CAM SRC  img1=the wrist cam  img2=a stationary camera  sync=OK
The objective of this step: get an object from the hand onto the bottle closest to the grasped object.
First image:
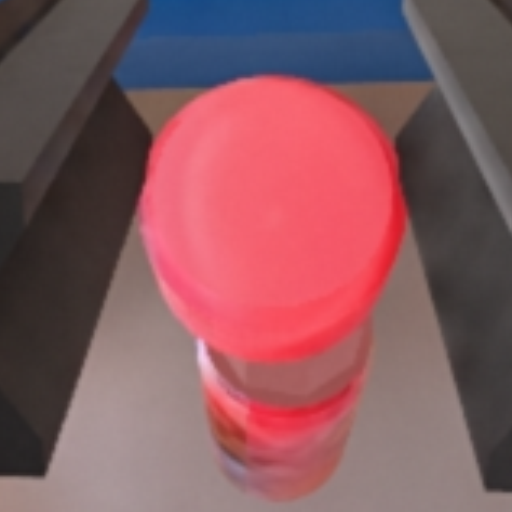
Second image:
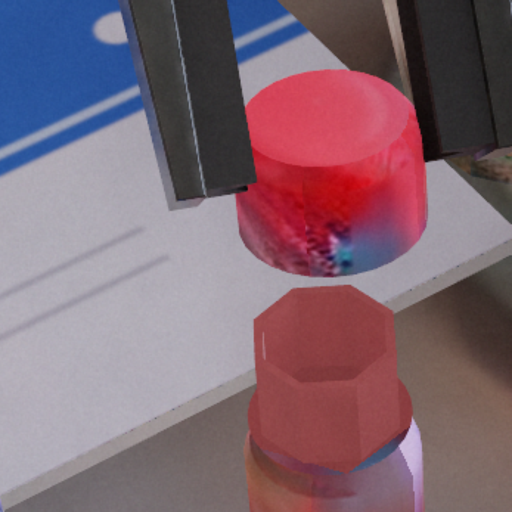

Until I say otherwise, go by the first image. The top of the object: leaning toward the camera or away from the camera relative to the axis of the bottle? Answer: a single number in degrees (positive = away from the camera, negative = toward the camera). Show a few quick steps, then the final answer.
If it were straight, the object would be seen about 24° from end-on
It's seen about 17° from end-on
Its top leans 24 - 17 = 7° toward the camera, so its leading end points away from the camera
=> -7
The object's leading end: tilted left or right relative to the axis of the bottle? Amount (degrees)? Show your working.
Leading end at [270, 245]
20 mm back along its center line: [272, 188]
If it were straight, that would be at [274, 167]
The difference has a component of 0.5 px left
At about 9.6 px/mm, that's 0.5 / 9.6 = 0.1 mm
Its top leans asin(0.1 / 20) = 0° that way
=> 0°
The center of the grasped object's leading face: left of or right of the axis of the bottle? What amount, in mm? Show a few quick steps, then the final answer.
Leading end at [270, 245], bottle at [291, 281]
Gap along the axis ≈ 21.0 mm
Pushed straight on, it lands at [268, 306]
Its miss has a component of 21.4 px left
Scale that way ≈ 7.16 px/mm
Offset = 21.4 / 7.16 = 3.0 mm
=> Left, 3.0 mm
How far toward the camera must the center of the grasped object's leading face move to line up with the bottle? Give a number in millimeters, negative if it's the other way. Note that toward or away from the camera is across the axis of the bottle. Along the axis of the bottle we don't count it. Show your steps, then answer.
The first image: leading end at [270, 245], bottle at [291, 281]
The second image: leading end at [332, 220], bottle at [324, 336]
Let g be the gap along the axis, d the offset away from the first image's camera, and s the offset to the right in the first image
s ≈ -3.0 mm
In the first image it looks 4.1 mm out along the axis: 0.38 g + 0.93 d + 0.02 s = 4.1
In the second image it looks 17.6 mm out along the axis: 0.69 g - 0.72 d - 0.07 s = 17.6
Solving: g = 20.9 mm, d = -4.1 mm
=> -4.1
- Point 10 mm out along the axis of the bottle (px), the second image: [320, 291]
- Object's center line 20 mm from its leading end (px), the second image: [324, 113]
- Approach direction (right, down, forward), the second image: [0.12, 0.70, 0.70]
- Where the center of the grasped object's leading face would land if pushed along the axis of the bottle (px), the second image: [339, 315]
